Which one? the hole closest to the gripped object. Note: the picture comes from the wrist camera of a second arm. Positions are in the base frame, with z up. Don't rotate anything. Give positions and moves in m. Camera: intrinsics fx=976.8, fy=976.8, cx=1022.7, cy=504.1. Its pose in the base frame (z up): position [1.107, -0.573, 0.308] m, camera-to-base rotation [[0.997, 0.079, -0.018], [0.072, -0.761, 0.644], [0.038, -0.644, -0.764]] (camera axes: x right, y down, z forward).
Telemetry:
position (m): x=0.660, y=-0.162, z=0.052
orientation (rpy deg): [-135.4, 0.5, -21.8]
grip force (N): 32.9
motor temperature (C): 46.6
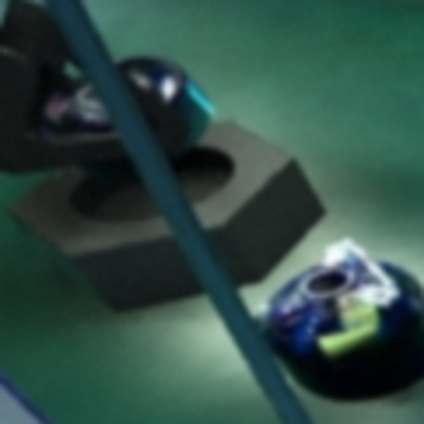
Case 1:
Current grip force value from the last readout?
32.9 N
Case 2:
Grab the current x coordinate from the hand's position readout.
0.660 m
